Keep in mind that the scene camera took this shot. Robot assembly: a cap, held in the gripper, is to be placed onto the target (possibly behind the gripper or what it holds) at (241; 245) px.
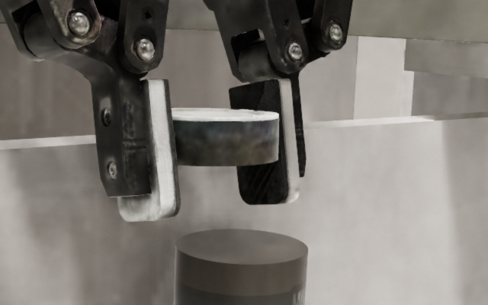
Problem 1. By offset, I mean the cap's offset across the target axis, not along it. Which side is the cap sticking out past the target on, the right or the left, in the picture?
left

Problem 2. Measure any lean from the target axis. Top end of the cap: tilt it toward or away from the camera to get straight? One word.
toward

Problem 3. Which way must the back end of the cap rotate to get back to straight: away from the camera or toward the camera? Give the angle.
Toward the camera, 2.5°

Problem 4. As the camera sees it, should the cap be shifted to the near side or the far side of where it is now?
the far side
